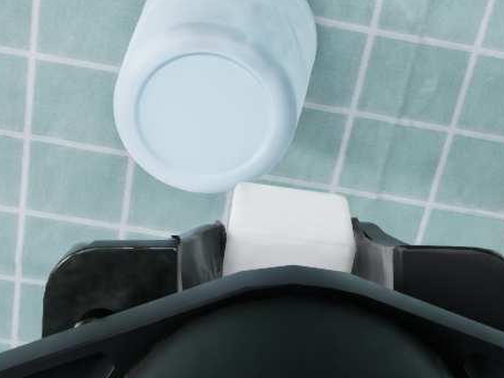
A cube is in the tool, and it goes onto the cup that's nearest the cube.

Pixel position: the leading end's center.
[283, 234]
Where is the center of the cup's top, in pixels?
[204, 116]
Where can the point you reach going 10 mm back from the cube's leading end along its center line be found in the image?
[283, 254]
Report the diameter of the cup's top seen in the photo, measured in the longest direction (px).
177 px
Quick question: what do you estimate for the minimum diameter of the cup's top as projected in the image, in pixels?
160 px
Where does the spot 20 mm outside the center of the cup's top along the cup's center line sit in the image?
[195, 145]
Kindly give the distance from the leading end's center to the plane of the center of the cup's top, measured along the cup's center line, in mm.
14.8 mm
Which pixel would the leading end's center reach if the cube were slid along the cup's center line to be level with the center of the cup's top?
[284, 208]
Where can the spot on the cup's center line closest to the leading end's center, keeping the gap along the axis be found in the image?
[197, 137]
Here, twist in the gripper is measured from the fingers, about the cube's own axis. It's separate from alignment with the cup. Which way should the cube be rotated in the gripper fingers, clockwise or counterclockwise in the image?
Counterclockwise
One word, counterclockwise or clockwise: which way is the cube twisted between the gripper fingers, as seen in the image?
clockwise
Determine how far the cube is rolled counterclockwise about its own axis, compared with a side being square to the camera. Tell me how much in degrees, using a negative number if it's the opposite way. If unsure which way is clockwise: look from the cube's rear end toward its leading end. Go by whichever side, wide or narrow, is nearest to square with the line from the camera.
-9
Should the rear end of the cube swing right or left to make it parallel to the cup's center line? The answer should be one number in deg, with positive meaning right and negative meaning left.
0
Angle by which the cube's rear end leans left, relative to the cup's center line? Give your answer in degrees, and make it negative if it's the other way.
0
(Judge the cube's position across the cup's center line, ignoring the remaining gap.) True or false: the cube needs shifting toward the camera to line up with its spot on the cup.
True
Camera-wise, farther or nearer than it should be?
Farther
